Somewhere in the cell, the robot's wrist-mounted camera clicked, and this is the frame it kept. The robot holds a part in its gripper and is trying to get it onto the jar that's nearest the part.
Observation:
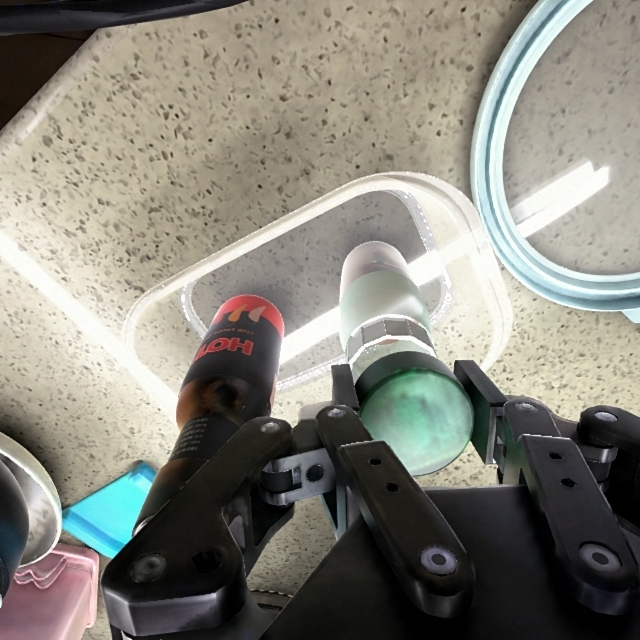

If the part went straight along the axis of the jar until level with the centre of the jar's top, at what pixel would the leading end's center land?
[401, 388]
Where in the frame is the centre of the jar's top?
[393, 375]
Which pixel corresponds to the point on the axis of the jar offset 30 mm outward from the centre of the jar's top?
[404, 430]
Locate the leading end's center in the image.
[404, 402]
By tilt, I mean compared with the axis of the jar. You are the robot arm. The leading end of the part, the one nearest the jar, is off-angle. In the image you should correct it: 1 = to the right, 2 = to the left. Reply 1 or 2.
1
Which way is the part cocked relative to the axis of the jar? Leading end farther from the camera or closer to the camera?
farther
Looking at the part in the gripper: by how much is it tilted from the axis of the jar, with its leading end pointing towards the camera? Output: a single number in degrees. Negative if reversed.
-11
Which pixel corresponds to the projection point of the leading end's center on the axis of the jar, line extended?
[396, 388]
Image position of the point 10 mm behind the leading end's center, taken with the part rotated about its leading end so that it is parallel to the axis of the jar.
[408, 421]
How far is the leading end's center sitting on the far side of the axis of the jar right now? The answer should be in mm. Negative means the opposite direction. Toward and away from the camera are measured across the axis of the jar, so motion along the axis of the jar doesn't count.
7.3
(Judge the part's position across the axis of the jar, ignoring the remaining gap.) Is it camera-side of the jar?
No.
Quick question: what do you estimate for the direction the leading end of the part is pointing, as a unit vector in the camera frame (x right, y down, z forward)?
[-0.01, -0.29, 0.96]
